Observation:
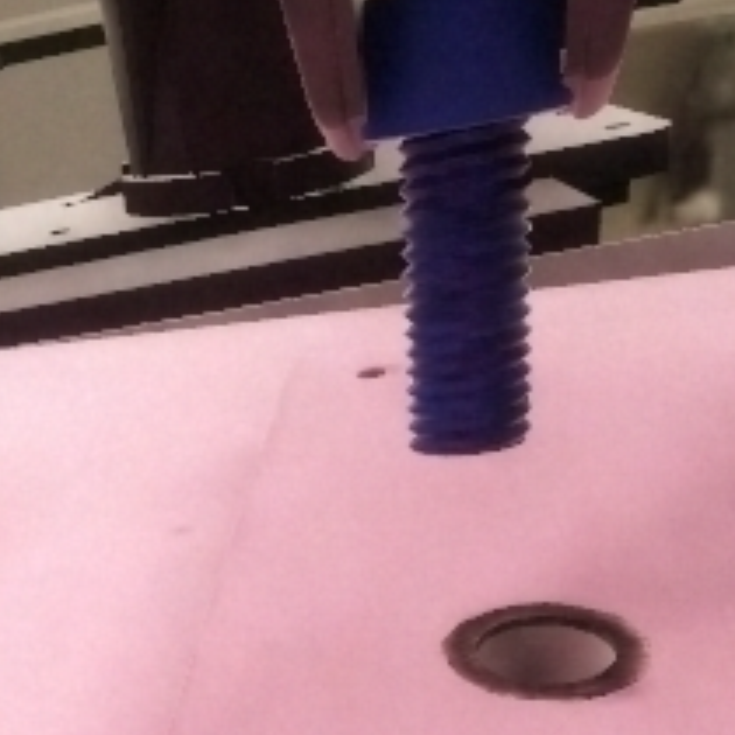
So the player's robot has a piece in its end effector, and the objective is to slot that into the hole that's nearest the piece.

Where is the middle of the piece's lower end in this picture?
(468, 443)
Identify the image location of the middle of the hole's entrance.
(545, 648)
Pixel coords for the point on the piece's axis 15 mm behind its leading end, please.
(464, 213)
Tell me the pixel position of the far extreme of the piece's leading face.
(471, 429)
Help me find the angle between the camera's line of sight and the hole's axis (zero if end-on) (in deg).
59
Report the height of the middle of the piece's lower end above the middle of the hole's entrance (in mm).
11.0
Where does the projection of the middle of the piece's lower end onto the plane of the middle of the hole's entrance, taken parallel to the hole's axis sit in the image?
(468, 581)
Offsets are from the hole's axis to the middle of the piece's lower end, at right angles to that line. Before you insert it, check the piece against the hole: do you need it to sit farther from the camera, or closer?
Closer
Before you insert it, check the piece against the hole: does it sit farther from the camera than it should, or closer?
Farther
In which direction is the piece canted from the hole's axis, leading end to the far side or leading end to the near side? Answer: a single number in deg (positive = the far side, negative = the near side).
-8
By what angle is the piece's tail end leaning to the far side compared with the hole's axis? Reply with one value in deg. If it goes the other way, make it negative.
8
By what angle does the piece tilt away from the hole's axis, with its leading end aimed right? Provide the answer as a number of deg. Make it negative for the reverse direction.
1
